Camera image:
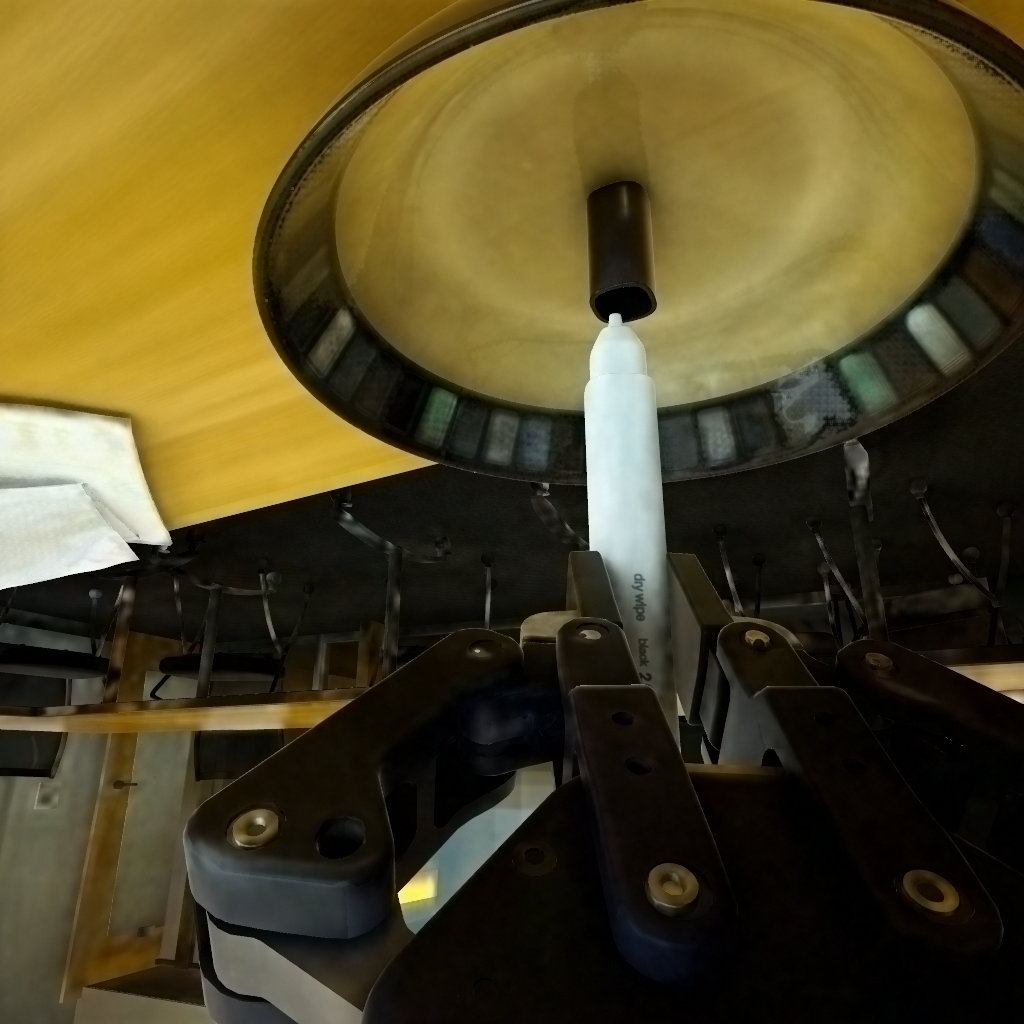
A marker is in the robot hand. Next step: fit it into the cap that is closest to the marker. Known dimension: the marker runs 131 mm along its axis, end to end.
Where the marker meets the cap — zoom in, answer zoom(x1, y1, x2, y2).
zoom(490, 230, 730, 470)
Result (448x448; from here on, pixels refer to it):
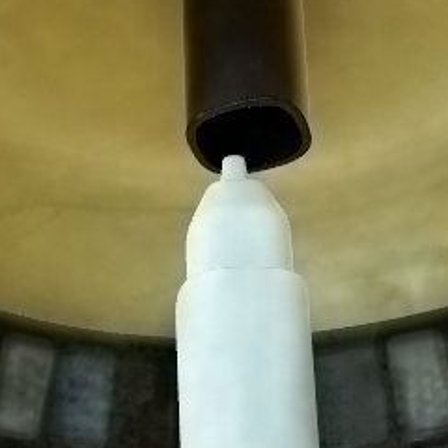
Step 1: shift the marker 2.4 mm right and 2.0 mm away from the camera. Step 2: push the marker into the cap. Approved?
Not yet. Tilt the marker's back end 4° away from the camera, pivoting on its leading end. Then make that move, and push it straight in.
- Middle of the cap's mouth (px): (248, 138)
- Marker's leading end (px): (233, 158)
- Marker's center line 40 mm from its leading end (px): (246, 397)
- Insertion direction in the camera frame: [0.00, -0.94, 0.33]
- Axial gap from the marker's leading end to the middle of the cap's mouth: 4.6 mm
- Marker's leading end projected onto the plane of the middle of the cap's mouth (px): (231, 132)
